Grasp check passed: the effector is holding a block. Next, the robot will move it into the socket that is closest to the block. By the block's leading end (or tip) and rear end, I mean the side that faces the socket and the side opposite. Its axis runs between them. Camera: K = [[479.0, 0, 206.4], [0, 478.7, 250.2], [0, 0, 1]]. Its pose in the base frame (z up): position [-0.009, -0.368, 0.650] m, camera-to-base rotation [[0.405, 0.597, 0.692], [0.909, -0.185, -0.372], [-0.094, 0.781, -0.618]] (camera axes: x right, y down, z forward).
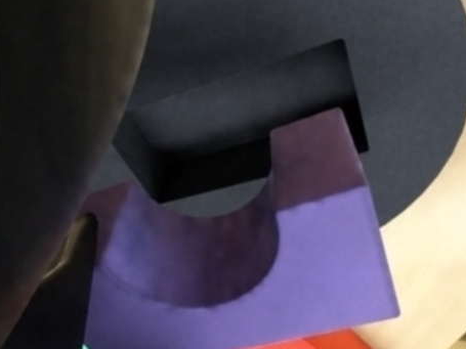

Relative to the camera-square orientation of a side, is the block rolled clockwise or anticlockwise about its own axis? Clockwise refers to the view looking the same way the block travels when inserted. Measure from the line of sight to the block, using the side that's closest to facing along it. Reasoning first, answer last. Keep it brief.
Across its leading end, its midline runs from (110, 243) to (357, 168)
Square to the camera, that would run from (93, 196) to (355, 222)
So it's rolled about 27° anticlockwise
Answer: anticlockwise
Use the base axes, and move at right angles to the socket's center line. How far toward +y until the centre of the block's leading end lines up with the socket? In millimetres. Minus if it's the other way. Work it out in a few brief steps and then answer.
Move to the right ≈ 0.6 mm, along [0.44, 0.90, 0.00]
Move away from the viewer ≈ -0.1 mm, along [0.90, -0.44, 0.00]
y: 0.6 × 0.9 + -0.1 × -0.44 = 0.6 mm
Answer: +0.6
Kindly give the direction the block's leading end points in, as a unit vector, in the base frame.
[0.21, -0.10, -0.97]
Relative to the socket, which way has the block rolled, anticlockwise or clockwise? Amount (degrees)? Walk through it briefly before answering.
Across its leading end, its midline runs from (110, 243) to (357, 168)
Matched to the socket, that would run from (110, 243) to (357, 168)
So it's rolled about 0°
Answer: 0 degrees
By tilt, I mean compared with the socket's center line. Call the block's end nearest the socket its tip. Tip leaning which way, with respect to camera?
Away from the camera.
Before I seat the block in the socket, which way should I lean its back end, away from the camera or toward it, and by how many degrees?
Away from the camera, by 13 degrees.
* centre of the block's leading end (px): (223, 209)
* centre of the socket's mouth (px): (232, 136)
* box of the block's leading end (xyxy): [78, 105, 371, 285]
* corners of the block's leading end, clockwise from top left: (78, 196), (340, 105), (371, 221), (137, 285)
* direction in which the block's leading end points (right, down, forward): [0.08, -0.62, 0.78]
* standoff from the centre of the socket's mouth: 32.4 mm
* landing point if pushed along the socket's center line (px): (230, 136)
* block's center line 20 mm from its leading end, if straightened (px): (217, 265)
